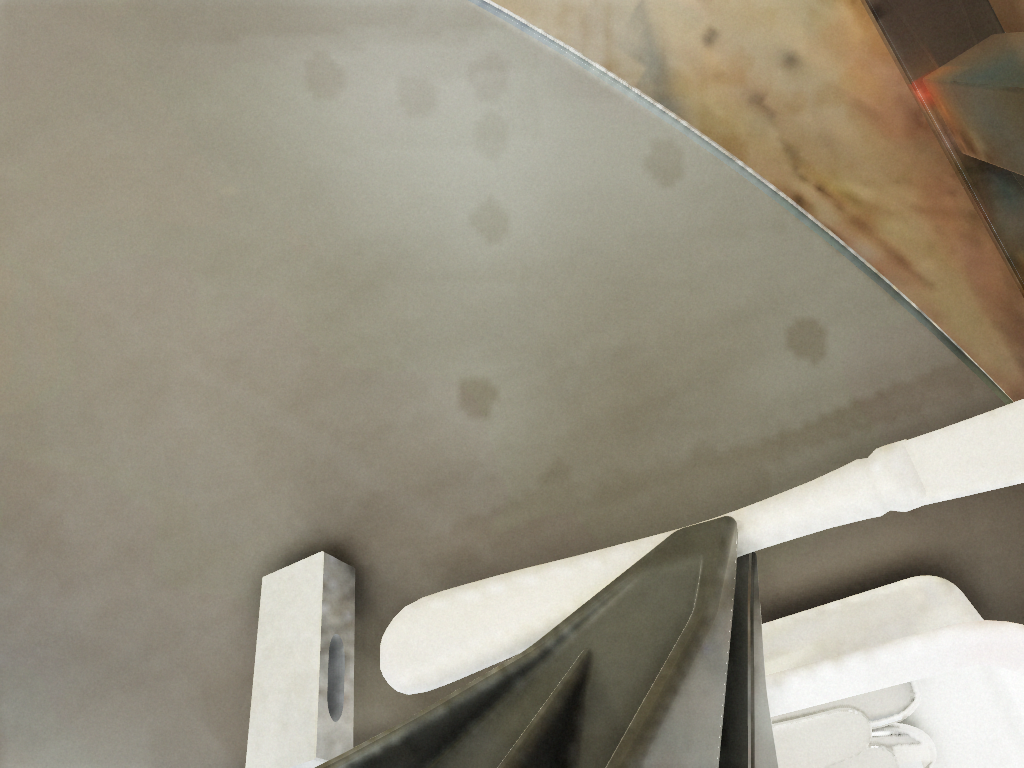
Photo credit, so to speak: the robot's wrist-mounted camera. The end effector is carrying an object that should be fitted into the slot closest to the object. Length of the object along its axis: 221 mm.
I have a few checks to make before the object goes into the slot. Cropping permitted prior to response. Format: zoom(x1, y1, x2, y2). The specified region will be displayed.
zoom(180, 208, 740, 768)
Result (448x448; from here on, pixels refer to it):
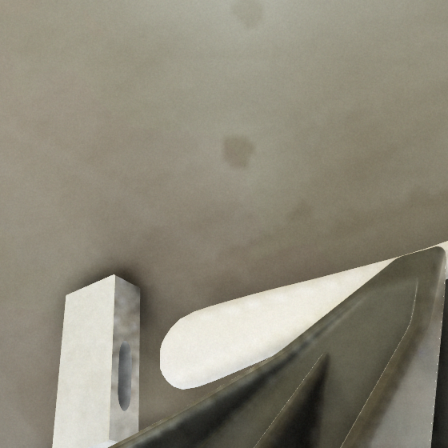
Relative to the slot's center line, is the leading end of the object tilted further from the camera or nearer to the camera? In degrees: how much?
further, 2 degrees
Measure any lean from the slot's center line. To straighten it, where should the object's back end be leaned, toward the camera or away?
It should be leaned away from the camera.
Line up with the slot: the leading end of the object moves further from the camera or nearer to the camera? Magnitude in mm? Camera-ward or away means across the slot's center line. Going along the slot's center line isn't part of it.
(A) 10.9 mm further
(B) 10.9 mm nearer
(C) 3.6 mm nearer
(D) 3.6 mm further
A
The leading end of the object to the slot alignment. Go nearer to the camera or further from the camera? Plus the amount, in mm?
further, 10.9 mm
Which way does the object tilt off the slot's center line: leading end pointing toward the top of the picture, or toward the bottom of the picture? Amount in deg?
0 degrees
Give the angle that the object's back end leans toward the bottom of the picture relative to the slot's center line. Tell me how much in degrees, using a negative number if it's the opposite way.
0
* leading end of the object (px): (161, 360)
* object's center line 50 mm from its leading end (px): (313, 305)
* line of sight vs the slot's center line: 52 degrees
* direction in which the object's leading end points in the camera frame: [-0.83, 0.40, 0.38]
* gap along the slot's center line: 22.0 mm
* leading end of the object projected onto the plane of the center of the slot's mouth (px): (102, 381)
